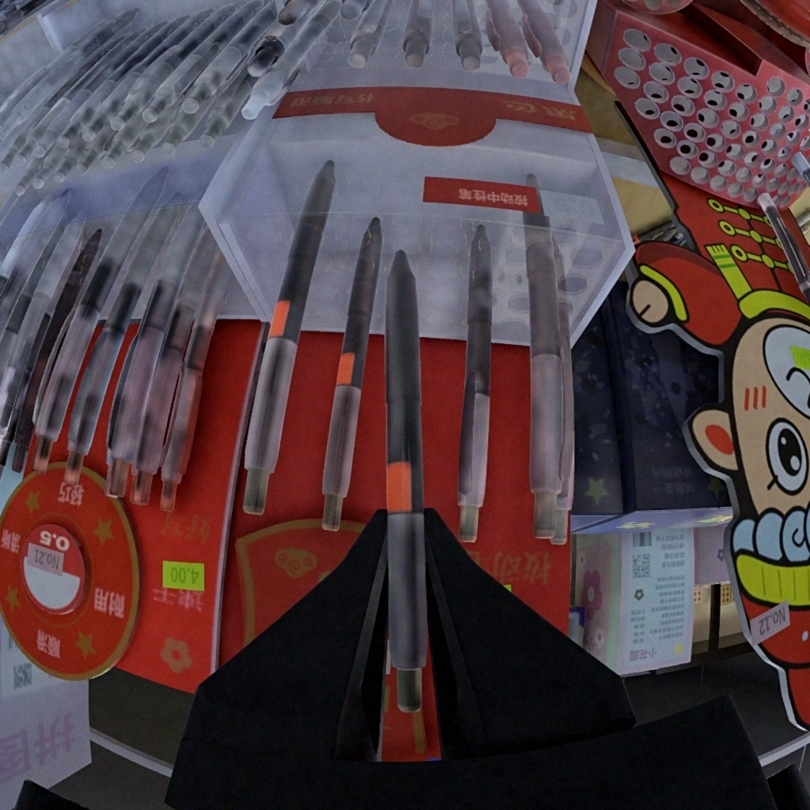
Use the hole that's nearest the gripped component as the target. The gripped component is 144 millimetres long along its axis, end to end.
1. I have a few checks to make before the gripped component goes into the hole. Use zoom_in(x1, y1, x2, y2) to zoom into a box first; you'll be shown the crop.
zoom_in(310, 210, 450, 350)
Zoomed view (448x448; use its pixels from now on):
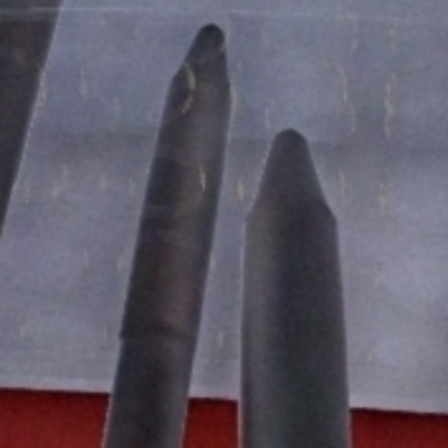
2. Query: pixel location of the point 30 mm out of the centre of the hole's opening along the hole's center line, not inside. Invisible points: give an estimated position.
(262, 309)
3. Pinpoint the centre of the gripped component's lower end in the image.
(288, 135)
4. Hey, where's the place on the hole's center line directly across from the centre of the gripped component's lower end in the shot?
(285, 120)
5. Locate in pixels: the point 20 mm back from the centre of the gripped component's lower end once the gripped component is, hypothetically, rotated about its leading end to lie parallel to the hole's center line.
(272, 276)
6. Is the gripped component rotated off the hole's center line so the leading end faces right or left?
Left
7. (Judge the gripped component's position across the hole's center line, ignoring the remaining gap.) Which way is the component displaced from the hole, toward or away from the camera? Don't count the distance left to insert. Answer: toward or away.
away
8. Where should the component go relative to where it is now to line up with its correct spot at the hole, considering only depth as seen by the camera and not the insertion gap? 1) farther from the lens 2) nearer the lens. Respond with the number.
2
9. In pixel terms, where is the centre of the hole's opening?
(288, 94)
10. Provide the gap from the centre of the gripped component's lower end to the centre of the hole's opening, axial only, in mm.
4
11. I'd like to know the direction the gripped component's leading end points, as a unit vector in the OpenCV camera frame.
[-0.02, -0.93, 0.37]
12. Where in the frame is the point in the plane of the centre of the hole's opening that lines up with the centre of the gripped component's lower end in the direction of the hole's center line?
(292, 109)
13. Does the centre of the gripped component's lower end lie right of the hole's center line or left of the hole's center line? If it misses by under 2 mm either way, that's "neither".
neither
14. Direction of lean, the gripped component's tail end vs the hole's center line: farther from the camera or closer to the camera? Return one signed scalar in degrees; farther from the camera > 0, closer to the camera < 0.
0.0
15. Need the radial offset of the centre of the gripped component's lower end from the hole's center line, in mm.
2
